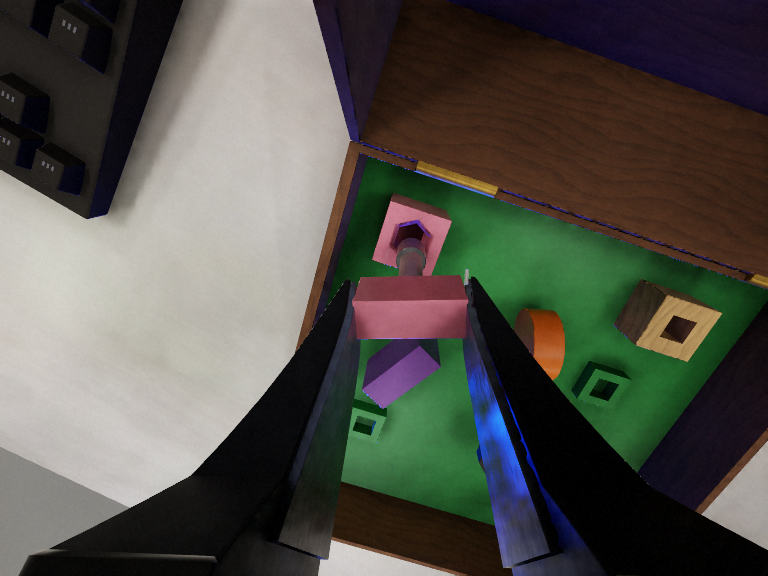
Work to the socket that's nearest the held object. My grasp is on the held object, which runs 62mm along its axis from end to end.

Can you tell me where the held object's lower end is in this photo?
(411, 250)
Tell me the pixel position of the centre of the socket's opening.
(410, 241)
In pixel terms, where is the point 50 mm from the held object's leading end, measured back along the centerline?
(410, 301)
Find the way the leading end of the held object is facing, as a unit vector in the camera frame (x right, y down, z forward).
[0.07, -0.38, 0.92]
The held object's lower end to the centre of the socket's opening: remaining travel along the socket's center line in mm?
Can't tell exactly when looking along the axis: probably 0 to 10 mm. A side view would help.
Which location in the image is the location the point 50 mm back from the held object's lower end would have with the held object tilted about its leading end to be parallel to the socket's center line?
(411, 297)
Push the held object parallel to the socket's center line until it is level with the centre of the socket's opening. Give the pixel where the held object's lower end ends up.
(411, 250)
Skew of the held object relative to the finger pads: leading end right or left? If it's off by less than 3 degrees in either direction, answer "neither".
neither
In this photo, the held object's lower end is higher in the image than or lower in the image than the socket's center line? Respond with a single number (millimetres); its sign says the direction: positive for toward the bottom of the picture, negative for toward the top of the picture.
3.8
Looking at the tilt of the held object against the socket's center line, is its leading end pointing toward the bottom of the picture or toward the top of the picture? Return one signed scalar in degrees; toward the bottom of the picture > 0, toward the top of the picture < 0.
-2
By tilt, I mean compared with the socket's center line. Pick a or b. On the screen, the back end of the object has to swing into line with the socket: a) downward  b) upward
b
